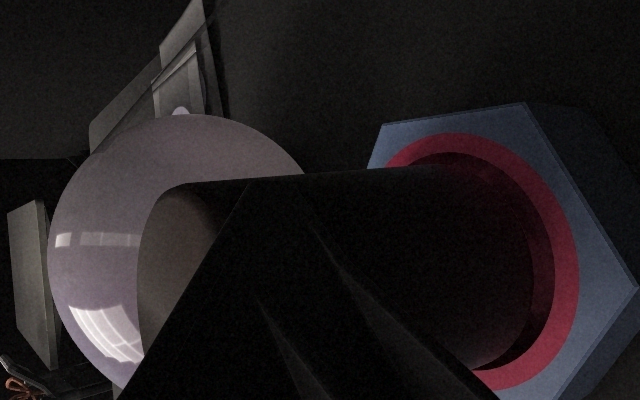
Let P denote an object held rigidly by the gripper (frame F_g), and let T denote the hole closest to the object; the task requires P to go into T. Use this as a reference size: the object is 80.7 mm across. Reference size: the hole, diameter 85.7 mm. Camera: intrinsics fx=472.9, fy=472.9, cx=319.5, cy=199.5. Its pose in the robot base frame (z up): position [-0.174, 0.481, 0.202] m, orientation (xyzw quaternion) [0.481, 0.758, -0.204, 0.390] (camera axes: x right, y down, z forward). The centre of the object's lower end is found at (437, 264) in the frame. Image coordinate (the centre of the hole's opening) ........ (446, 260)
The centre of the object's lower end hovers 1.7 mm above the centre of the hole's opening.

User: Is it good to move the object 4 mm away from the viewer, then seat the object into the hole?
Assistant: Not yet. That move goes the wrong way. Move the object 4 mm toward the viewer. Then guide it straight in.

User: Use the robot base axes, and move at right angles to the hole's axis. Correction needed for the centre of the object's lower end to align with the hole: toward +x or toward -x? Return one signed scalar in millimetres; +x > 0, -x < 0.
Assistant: -3

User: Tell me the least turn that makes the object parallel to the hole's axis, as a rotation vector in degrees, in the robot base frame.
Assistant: [0, 1, 0]

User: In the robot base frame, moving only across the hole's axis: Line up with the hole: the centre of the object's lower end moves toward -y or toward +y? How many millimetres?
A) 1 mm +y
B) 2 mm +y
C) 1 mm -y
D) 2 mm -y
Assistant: B

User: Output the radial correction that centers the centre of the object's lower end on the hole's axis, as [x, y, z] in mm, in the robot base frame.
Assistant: [-3.2, 2.3, 0.0]

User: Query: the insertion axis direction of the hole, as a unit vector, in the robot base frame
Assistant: [0.00, 0.00, -1.00]
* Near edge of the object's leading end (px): (530, 243)
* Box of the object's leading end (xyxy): [366, 164, 535, 367]
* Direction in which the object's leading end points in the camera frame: [0.78, -0.05, 0.62]
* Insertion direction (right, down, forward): [0.79, -0.07, 0.61]
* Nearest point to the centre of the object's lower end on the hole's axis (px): (444, 260)
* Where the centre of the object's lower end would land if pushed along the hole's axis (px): (439, 263)
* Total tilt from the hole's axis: 1°
